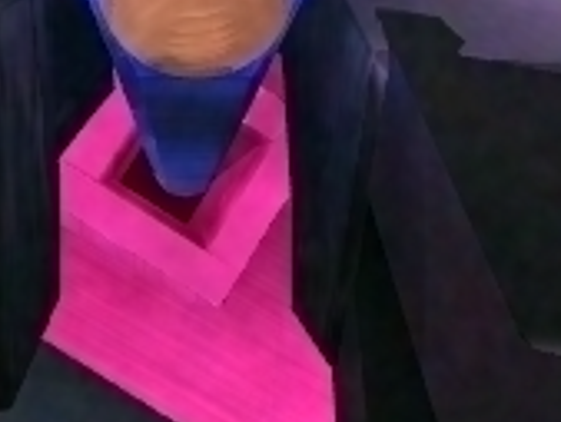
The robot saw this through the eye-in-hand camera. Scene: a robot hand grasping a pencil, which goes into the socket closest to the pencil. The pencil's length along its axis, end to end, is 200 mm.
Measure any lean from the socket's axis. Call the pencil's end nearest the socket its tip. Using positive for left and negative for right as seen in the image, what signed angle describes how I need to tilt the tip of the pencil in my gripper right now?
3°
